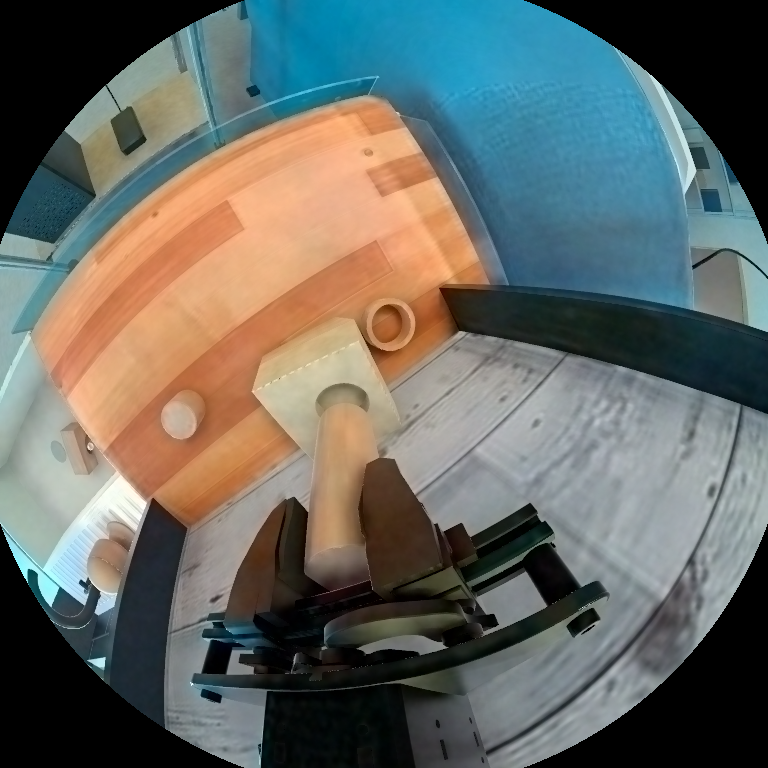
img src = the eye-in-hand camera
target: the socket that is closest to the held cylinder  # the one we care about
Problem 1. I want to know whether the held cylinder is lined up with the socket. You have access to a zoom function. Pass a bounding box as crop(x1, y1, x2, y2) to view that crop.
crop(160, 320, 520, 680)
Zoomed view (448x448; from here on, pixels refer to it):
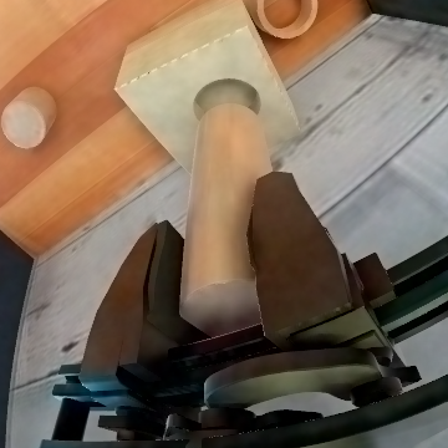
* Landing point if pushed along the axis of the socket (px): [227, 112]
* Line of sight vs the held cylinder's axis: 28 degrees
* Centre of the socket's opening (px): [227, 106]
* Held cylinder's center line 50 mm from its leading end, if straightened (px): [244, 234]
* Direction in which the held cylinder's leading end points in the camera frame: [-0.14, -0.34, 0.93]

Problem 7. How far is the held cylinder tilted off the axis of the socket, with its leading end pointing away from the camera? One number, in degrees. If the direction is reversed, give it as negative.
16
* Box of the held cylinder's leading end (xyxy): [197, 103, 262, 161]
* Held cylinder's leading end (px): [230, 133]
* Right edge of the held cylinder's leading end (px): [263, 130]

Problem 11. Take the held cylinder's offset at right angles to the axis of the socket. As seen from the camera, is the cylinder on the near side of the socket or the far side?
far

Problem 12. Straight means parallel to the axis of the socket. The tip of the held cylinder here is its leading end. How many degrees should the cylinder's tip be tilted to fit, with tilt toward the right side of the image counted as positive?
-2°

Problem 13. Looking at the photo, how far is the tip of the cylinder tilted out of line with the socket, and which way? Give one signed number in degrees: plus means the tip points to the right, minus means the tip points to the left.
2°
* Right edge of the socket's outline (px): [260, 102]
